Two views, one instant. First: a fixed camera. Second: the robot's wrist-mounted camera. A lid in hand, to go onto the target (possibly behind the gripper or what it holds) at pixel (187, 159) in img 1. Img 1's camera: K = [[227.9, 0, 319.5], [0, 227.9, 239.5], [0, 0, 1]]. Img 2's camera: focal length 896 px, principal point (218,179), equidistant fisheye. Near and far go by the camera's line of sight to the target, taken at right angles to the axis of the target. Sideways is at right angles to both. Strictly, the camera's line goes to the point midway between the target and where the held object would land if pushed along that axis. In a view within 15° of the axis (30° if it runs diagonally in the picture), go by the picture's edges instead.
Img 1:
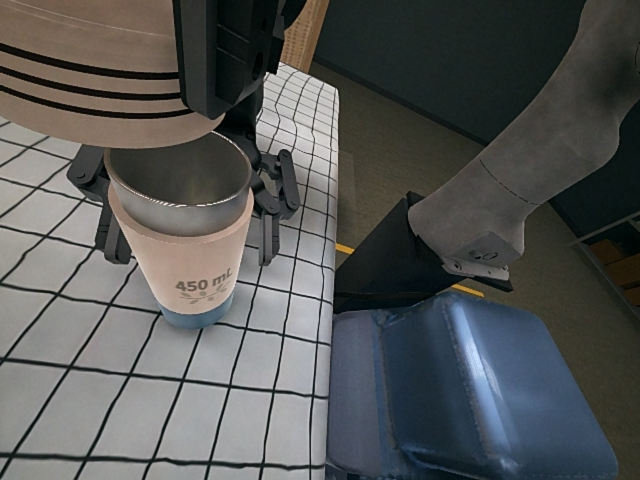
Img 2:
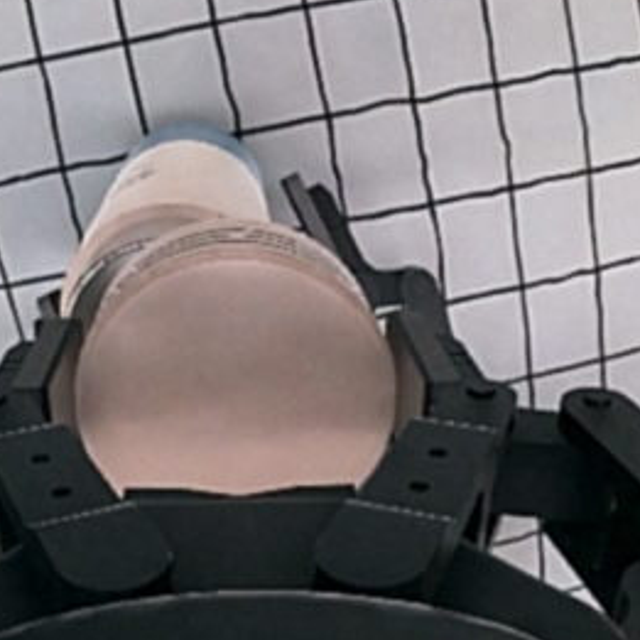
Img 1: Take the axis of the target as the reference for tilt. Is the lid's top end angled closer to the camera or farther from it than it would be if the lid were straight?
It's angled closer to the camera.
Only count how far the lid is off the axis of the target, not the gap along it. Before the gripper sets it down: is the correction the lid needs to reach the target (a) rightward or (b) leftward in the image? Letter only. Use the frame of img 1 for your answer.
a
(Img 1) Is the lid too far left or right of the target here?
left
